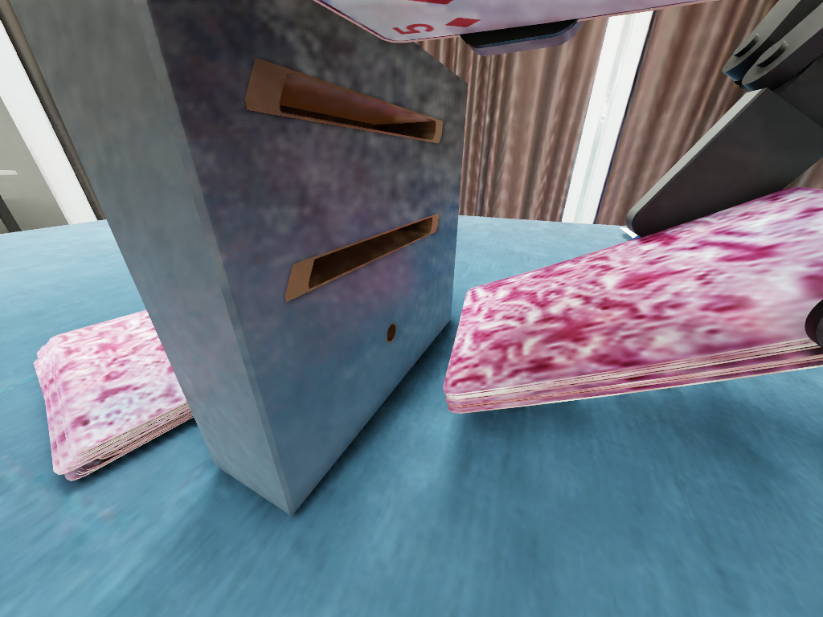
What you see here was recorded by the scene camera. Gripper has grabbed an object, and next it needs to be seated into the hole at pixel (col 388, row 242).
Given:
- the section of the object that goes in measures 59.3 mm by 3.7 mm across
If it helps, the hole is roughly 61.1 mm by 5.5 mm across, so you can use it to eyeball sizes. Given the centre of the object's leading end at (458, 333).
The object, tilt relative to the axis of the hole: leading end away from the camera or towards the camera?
Away
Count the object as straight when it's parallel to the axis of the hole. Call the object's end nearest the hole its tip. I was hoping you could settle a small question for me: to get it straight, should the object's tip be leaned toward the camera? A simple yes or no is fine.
Yes
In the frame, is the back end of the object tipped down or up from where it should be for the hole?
up
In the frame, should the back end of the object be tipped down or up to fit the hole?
down
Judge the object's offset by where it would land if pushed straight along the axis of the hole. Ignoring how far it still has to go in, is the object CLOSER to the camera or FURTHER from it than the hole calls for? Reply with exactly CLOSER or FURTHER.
FURTHER
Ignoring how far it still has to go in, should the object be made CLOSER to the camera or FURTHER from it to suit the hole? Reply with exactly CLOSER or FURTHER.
CLOSER
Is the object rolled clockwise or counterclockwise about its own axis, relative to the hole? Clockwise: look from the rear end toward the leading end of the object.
Counterclockwise
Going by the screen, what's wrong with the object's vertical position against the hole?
It's low
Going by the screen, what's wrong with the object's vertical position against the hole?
It's low
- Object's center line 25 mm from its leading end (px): (549, 310)
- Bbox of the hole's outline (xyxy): [309, 217, 432, 289]
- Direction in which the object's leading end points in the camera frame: [-0.86, 0.28, 0.42]
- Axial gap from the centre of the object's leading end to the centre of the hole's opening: 21.1 mm
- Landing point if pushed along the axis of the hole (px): (395, 318)
